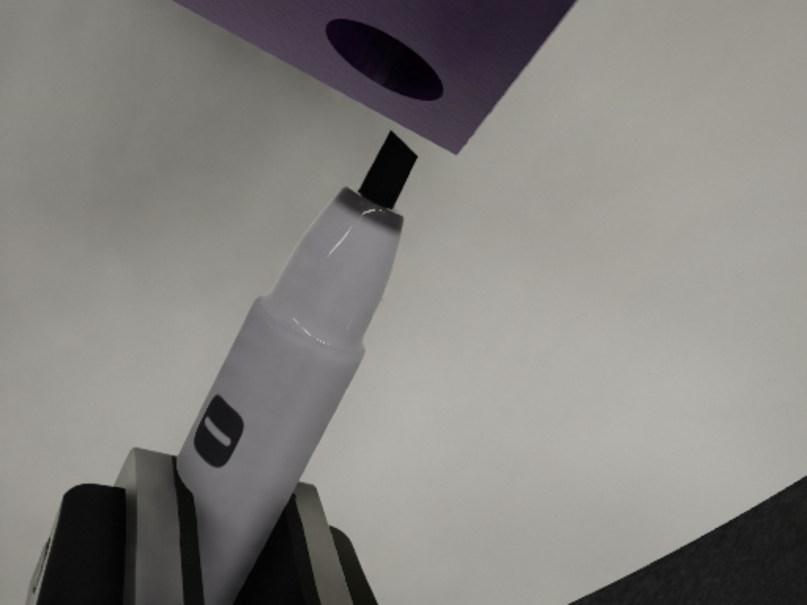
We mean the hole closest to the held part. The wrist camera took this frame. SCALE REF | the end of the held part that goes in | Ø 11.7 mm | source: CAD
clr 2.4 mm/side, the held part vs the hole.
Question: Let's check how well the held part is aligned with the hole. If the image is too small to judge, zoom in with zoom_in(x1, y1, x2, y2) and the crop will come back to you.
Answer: zoom_in(130, 0, 610, 480)
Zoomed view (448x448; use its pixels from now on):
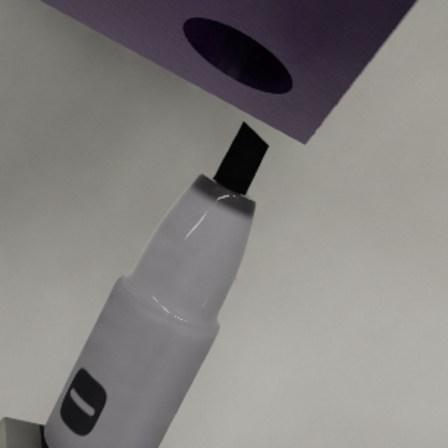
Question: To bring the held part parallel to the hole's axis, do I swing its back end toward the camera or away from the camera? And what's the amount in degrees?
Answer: Toward, 15.3 deg
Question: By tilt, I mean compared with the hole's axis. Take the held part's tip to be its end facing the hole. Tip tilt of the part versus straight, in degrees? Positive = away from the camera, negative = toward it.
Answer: -15.3°
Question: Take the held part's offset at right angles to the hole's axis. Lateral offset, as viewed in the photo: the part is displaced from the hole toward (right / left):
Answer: Right
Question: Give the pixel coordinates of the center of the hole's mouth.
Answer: (237, 58)
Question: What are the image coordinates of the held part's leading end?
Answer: (258, 129)
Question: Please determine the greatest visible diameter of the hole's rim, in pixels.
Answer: 126 px
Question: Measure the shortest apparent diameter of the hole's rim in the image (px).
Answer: 44 px
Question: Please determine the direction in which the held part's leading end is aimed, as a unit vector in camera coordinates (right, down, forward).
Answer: [0.46, -0.86, -0.21]
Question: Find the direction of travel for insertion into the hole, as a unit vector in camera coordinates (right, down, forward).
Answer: [0.46, -0.89, 0.06]
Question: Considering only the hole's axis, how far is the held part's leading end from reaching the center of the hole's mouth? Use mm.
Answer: 7.2 mm
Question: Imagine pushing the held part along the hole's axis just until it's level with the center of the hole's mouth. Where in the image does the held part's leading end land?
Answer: (283, 82)
